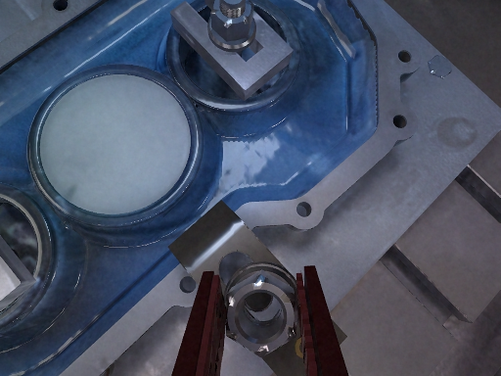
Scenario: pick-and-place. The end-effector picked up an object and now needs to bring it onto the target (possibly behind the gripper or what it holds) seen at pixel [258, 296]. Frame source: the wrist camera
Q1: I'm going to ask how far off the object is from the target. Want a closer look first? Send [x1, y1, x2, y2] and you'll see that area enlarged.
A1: [190, 240, 310, 360]
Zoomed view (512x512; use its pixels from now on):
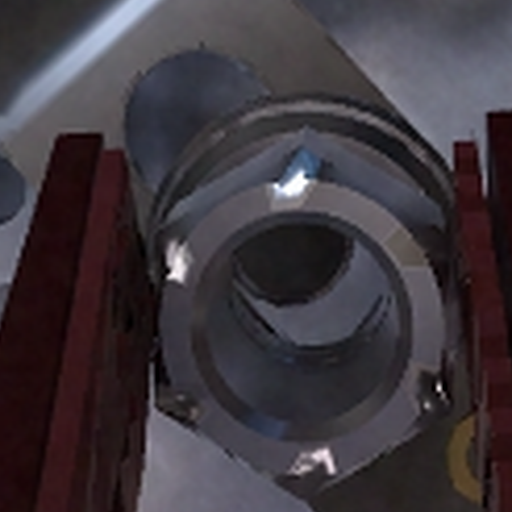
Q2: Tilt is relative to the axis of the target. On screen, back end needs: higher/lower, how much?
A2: Higher, 4°
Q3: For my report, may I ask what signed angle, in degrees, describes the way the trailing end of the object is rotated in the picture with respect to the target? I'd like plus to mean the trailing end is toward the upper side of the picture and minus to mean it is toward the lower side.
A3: -4°
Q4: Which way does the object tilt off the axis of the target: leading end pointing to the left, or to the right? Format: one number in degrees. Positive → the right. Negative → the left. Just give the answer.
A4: 8
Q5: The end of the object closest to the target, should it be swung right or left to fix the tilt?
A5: It should be swung left.
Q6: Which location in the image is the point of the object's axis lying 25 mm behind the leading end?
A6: (300, 325)
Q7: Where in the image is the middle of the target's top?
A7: (290, 239)
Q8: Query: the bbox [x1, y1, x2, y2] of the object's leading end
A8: [145, 91, 479, 437]
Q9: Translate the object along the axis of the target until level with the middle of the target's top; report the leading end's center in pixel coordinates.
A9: (291, 238)
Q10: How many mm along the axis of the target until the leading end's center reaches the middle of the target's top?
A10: Unclear when looking along the axis: roughly 16 to 34 mm. A side view would help.
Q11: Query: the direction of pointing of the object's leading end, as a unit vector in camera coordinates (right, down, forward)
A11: [0.07, 0.13, 0.99]
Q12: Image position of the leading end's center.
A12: (311, 262)
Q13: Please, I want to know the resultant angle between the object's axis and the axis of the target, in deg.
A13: 9°
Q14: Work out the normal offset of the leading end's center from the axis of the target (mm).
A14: 0.2 mm
